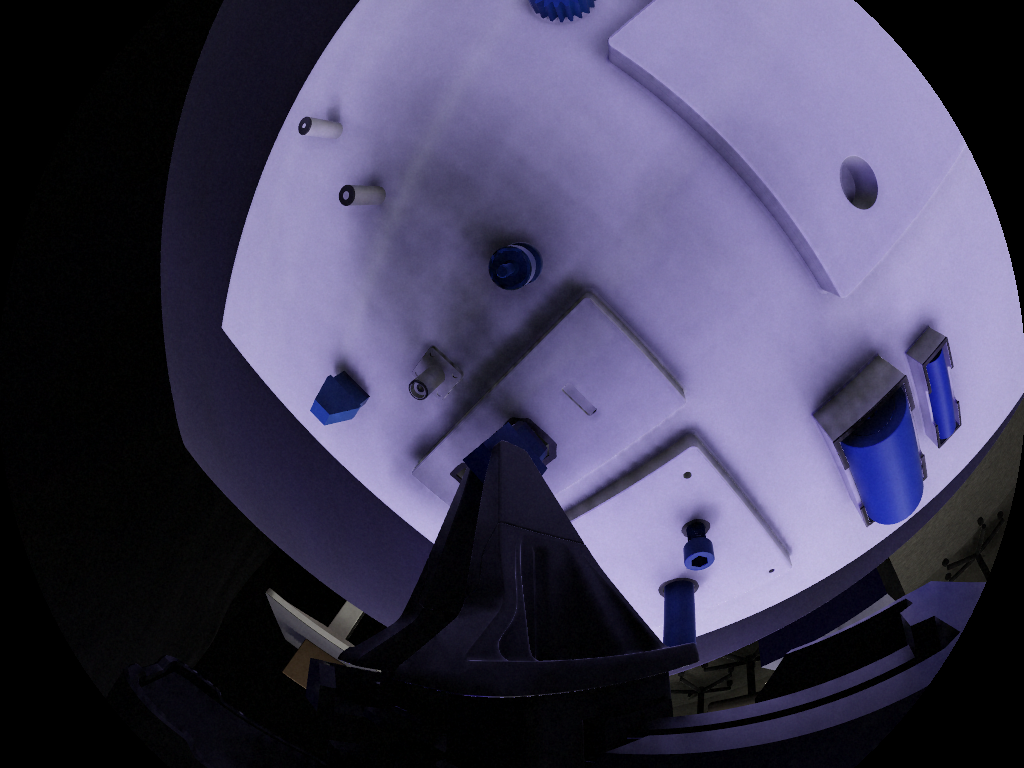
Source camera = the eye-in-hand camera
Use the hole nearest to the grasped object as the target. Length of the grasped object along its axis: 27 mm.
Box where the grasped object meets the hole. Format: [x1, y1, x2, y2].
[480, 380, 580, 480]
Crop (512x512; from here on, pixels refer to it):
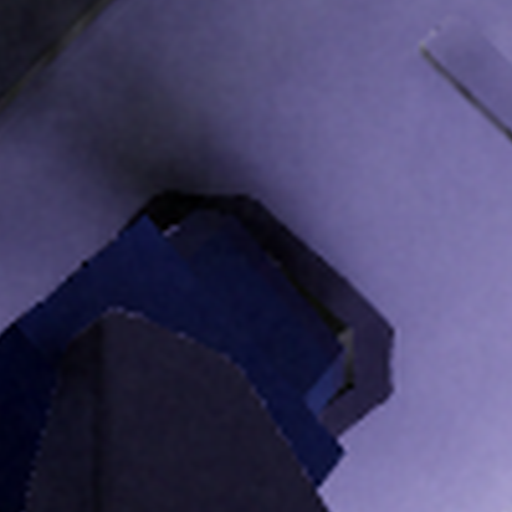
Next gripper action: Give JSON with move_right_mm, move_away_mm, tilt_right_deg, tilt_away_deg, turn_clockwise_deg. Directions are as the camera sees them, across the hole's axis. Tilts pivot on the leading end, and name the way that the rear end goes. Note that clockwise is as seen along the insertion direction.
{"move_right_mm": 0.1, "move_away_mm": 3.0, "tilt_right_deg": 12, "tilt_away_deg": 1, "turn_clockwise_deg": 0}
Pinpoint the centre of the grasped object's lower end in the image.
[254, 308]
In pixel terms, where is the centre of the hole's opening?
[252, 316]
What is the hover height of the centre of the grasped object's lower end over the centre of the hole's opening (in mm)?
2.9 mm
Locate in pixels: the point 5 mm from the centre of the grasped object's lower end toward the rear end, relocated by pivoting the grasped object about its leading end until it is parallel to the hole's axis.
[237, 347]
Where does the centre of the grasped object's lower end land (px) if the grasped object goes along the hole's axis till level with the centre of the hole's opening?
[263, 286]
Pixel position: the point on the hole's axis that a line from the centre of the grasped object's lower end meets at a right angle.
[242, 338]
